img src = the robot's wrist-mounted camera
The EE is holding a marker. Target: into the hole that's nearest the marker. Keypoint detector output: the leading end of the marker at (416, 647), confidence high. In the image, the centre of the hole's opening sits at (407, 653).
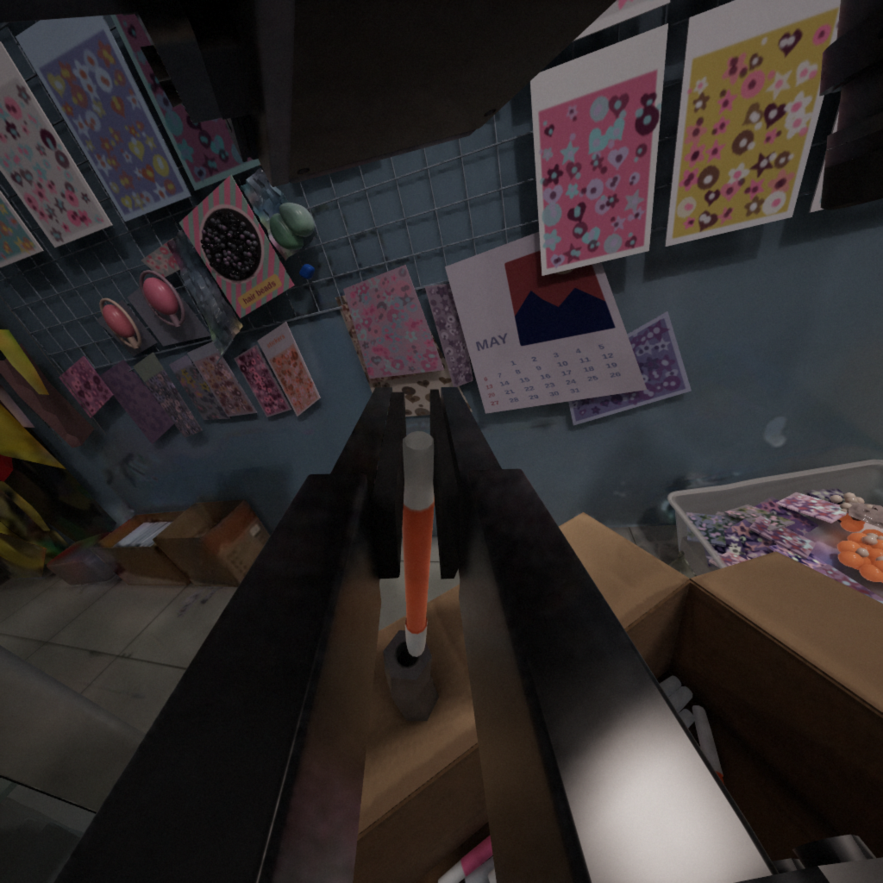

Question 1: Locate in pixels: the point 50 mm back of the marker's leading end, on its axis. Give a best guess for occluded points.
(416, 613)
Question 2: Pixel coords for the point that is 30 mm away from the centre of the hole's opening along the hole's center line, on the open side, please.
(407, 626)
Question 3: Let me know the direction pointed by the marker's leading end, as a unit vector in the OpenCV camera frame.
[-0.06, 0.73, 0.68]
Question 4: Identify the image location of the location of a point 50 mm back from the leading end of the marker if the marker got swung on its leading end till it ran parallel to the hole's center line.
(417, 593)
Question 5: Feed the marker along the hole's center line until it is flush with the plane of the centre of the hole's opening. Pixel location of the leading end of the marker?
(415, 662)
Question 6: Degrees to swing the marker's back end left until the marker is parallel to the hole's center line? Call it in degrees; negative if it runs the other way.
-1
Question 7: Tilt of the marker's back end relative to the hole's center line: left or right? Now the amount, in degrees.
left, 1°
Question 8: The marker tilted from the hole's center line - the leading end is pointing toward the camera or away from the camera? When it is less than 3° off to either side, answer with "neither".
away
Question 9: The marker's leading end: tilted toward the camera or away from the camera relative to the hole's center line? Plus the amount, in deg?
away, 9°
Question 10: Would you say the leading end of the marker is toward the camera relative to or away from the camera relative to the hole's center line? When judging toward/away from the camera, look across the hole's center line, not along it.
toward
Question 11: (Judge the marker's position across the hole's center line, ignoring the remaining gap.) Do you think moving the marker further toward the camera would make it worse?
Yes
